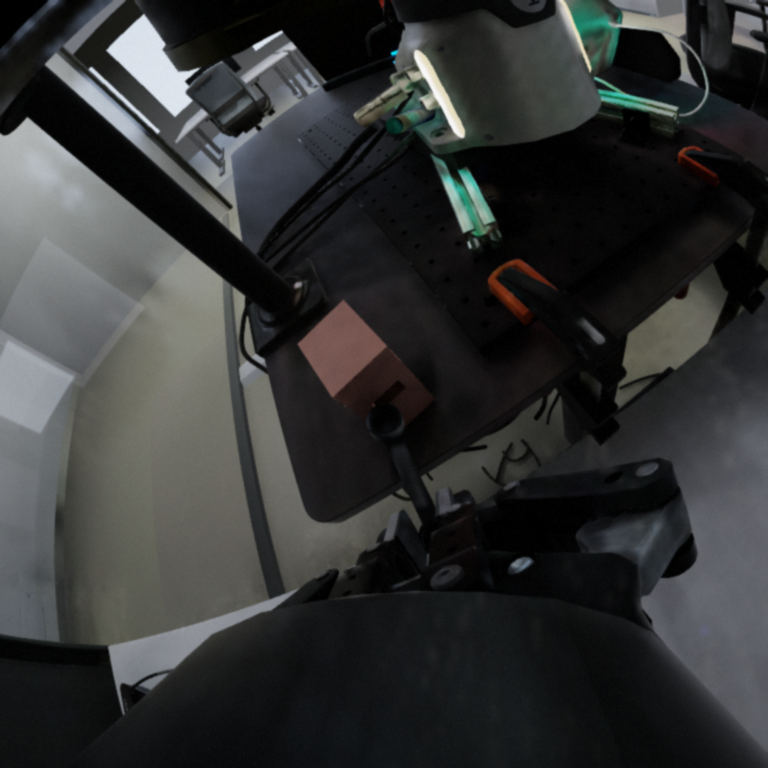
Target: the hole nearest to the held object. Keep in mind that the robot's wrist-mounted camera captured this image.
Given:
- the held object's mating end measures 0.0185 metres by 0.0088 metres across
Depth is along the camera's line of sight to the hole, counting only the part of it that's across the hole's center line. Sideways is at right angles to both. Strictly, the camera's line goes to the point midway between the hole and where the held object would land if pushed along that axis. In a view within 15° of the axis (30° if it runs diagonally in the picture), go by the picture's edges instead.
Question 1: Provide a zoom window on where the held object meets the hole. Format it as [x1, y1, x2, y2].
[310, 340, 480, 510]
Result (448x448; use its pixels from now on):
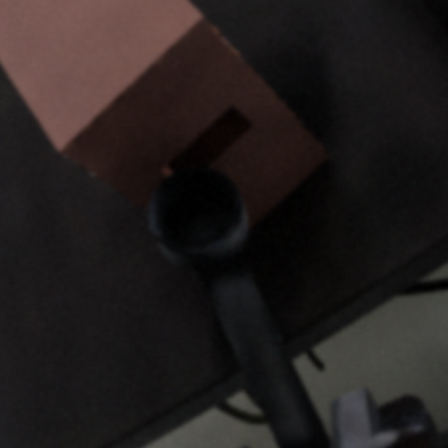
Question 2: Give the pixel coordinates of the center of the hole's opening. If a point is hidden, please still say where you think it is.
(207, 147)
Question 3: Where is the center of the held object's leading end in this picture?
(180, 181)
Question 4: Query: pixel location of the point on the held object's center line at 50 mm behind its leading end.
(286, 399)
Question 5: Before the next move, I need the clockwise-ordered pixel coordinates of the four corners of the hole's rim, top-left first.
(160, 171), (232, 104), (253, 125), (184, 188)
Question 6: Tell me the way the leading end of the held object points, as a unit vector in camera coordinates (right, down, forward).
[-0.38, -0.75, 0.54]
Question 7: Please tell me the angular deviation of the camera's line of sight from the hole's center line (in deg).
55°
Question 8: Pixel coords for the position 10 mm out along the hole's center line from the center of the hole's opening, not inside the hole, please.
(233, 178)
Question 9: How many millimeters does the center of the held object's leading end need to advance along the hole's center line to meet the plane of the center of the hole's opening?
8.0 mm
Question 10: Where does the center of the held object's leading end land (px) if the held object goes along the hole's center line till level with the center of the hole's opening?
(161, 155)
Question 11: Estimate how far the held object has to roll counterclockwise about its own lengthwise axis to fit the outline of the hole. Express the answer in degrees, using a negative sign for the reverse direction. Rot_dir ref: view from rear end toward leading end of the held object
+17
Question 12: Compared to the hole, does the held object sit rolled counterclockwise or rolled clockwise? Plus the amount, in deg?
Clockwise, 17°
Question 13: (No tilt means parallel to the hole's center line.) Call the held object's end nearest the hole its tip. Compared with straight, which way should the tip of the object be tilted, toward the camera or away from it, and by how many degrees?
Away from the camera, 4°
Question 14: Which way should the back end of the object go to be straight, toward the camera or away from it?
Toward the camera, by 4°.
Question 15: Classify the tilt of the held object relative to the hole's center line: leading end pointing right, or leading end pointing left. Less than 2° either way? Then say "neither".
Right
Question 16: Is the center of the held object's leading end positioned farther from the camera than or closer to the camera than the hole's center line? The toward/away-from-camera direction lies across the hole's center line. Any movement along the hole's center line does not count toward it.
Closer
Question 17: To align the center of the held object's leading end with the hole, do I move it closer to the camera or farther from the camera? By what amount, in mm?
Farther, 8.1 mm
